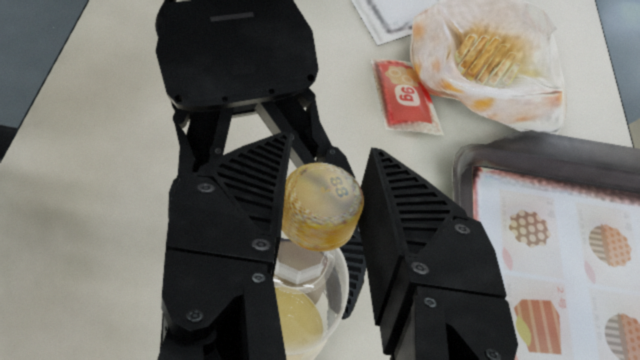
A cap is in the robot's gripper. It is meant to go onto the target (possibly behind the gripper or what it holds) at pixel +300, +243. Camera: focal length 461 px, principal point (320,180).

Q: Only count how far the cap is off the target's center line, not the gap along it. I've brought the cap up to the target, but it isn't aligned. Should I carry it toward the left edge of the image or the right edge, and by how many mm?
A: The left edge, 3.9 mm
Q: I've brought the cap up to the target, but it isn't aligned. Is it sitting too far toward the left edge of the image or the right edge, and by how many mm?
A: The right edge, 3.9 mm
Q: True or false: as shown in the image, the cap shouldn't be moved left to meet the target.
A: False
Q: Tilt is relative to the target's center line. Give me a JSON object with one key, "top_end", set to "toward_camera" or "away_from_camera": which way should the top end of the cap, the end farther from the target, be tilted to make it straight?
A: {"top_end": "toward_camera"}
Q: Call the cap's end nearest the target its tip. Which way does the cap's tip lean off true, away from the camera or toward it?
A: Toward
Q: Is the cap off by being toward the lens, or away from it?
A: Away from the lens, 9.5 mm.
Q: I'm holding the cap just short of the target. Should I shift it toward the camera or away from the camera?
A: I should shift it toward the camera.
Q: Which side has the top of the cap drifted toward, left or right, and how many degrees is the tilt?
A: Right, 2.6°
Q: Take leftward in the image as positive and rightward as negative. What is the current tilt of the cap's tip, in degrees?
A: 2.6°
